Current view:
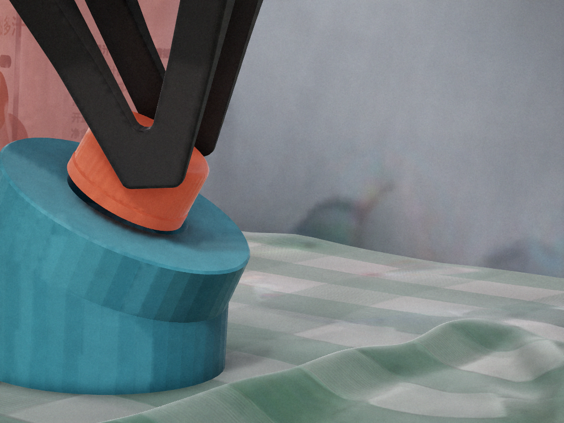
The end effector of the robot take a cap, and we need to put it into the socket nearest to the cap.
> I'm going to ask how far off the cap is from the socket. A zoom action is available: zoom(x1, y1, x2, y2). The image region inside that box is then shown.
zoom(0, 80, 280, 360)
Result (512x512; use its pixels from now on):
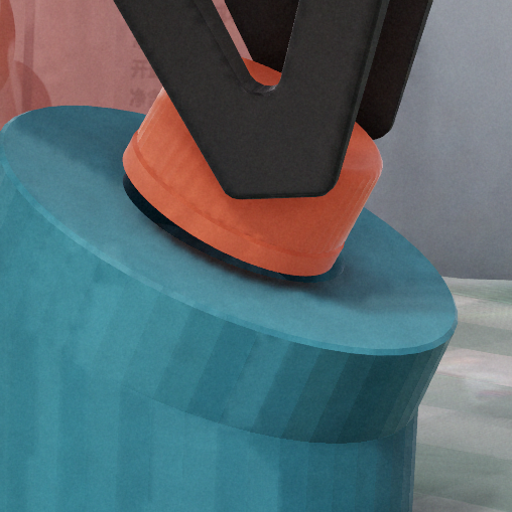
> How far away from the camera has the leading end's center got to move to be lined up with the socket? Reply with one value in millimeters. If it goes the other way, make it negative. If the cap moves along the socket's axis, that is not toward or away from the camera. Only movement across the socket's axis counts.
5.9
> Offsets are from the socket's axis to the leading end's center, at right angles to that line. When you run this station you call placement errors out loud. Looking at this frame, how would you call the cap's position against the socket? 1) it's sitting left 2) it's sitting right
1
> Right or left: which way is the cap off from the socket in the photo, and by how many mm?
Left, 1.4 mm
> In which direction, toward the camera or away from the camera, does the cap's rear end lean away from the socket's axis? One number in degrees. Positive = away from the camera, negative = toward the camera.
-1
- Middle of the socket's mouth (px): (234, 221)
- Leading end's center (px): (230, 207)
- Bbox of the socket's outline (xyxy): [123, 163, 344, 282]
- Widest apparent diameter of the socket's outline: 238 px
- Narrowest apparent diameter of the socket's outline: 79 px
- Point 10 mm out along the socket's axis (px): (261, 160)
